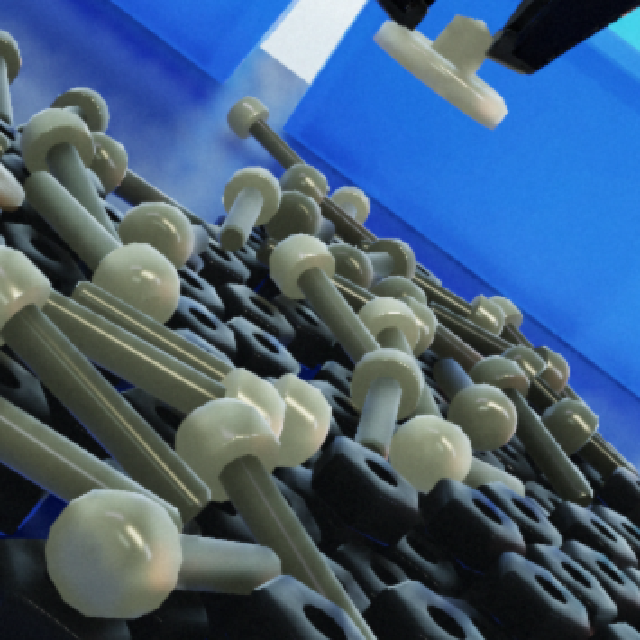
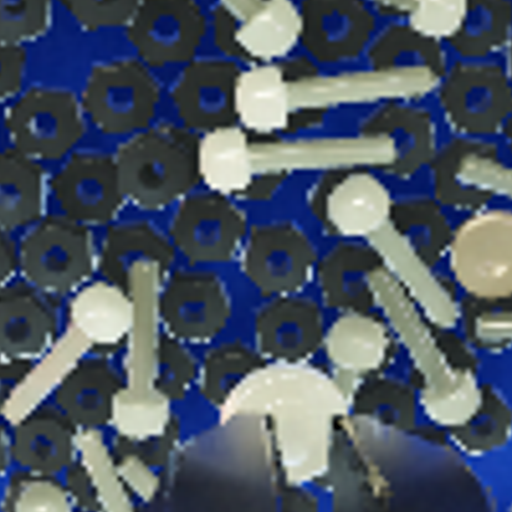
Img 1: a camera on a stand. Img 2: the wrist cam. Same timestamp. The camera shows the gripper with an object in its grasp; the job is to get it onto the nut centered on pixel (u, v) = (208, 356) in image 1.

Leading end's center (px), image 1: (433, 83)
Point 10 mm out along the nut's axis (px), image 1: (286, 256)
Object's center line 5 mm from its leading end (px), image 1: (476, 29)
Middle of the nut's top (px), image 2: (279, 263)
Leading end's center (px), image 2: (285, 420)
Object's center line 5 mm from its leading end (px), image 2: (288, 447)
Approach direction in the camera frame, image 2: [0.04, -0.47, 0.88]
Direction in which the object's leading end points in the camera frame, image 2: [0.05, -0.46, 0.89]
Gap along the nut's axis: 26.3 mm
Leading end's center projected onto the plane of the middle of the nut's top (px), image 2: (267, 308)
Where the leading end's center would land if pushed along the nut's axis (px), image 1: (225, 347)
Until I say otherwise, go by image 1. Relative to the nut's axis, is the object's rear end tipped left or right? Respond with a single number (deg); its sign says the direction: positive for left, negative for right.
-0.4
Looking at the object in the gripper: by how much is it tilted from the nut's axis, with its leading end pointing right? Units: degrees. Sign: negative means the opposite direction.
-0.4
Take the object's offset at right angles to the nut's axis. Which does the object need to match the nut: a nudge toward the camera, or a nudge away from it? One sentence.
It needs a nudge toward the camera.
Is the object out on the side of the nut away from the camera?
Yes
